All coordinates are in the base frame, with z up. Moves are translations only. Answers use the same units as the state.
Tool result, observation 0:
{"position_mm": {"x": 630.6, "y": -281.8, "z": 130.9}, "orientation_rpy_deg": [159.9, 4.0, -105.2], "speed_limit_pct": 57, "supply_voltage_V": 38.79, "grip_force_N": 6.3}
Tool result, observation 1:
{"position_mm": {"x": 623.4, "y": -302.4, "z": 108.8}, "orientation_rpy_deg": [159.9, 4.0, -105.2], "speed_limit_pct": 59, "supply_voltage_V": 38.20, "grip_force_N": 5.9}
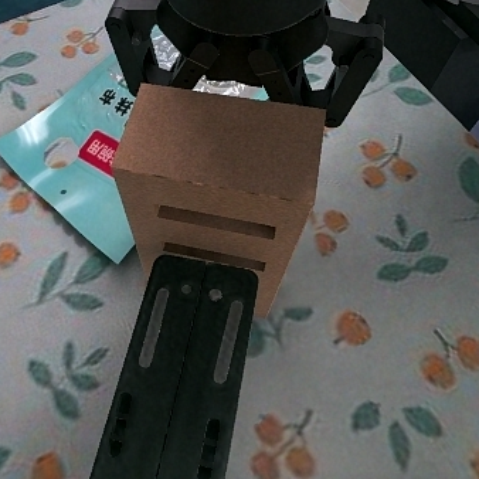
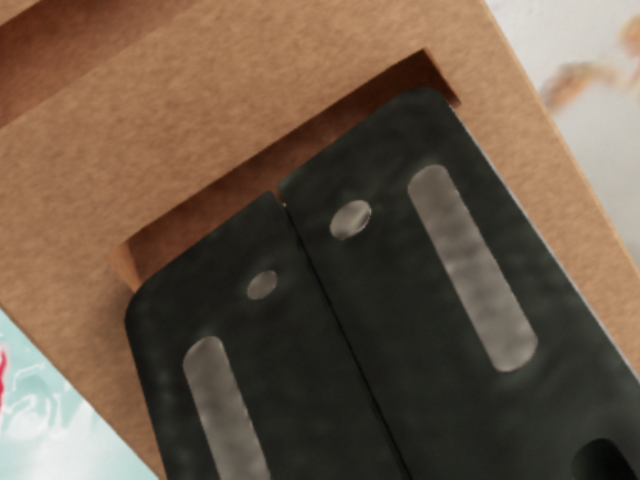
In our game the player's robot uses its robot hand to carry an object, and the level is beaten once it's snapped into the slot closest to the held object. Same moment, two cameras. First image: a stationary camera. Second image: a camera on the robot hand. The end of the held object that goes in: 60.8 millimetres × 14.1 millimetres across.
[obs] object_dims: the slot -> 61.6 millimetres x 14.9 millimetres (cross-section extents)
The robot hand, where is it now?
{"x": 623.4, "y": -302.4, "z": 108.8}
